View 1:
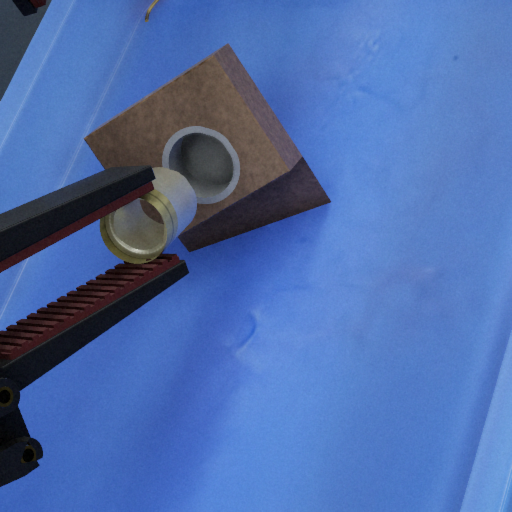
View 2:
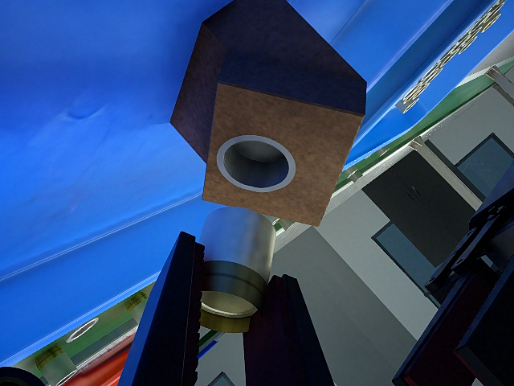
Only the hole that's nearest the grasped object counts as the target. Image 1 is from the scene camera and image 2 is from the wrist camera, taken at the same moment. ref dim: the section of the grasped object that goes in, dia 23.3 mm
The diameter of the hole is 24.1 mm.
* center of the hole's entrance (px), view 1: [200, 165]
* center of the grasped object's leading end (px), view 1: [164, 199]
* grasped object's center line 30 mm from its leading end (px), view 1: [133, 230]
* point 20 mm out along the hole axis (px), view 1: [182, 183]
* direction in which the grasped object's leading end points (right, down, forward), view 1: [0.28, -0.36, 0.89]
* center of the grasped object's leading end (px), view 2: [240, 229]
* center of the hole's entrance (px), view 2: [255, 165]
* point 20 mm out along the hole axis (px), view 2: [246, 206]
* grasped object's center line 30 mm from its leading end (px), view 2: [221, 313]
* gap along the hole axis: 32.1 mm
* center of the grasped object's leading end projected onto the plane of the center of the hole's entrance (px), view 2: [256, 159]
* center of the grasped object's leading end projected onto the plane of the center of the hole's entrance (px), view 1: [194, 169]
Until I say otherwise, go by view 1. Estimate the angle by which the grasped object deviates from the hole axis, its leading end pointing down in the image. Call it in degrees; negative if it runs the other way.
0
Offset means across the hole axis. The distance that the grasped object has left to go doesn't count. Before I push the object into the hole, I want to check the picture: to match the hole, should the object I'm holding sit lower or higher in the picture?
higher
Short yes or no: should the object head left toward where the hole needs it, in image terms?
No
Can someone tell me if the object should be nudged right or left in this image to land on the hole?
It should be nudged right.
